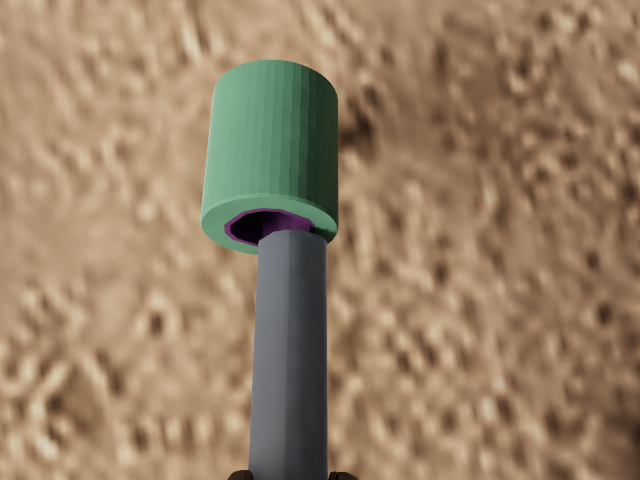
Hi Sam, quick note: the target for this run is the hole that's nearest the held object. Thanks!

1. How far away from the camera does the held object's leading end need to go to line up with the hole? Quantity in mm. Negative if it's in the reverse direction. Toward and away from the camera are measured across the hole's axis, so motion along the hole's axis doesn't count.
-2.7
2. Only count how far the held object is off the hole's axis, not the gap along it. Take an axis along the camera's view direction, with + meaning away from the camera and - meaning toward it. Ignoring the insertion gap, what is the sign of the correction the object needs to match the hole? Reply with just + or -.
-
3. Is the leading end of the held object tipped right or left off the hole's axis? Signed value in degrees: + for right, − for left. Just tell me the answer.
-1
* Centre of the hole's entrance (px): [269, 229]
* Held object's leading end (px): [292, 244]
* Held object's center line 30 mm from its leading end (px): [288, 414]
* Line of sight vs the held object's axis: 66°
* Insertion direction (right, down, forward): [0.01, -0.91, 0.42]
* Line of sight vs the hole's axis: 65°
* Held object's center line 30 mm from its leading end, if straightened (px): [287, 413]
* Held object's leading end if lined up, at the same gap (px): [269, 236]
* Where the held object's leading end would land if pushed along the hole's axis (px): [292, 237]
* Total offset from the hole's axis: 5.0 mm
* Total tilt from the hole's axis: 1°
